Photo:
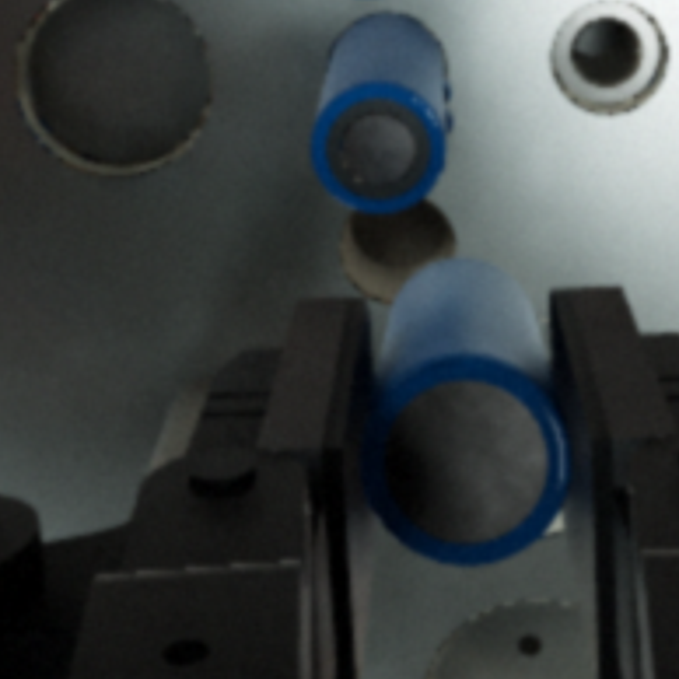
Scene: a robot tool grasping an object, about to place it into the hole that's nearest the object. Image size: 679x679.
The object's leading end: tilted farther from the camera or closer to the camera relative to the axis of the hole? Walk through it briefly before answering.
If it were straight, the object would be seen about 21° from end-on
It's seen about 10° from end-on
Its tail end leans 21 - 10 = 11° closer to the camera, so its leading end points farther from the camera
Answer: farther

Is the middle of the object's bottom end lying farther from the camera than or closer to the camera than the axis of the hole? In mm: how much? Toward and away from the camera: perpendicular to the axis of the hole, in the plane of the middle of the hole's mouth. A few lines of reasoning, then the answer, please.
Leading end at [462, 329], hole at [397, 248]
Gap along the axis ≈ 66.3 mm
Pushed straight in, it lands at [450, 180]
Its miss has a component of 67.0 px closer to the camera
Scale that way ≈ 5.89 px/mm
Offset = 67.0 / 5.89 = 11.4 mm
Answer: closer, 11.4 mm
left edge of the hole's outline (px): [340, 249]
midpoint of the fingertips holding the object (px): [463, 416]
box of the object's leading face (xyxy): [388, 256, 536, 403]
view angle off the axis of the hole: 18°
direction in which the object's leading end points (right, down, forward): [0.05, 0.00, 1.00]
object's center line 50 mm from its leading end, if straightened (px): [476, 525]
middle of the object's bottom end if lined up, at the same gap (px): [391, 417]
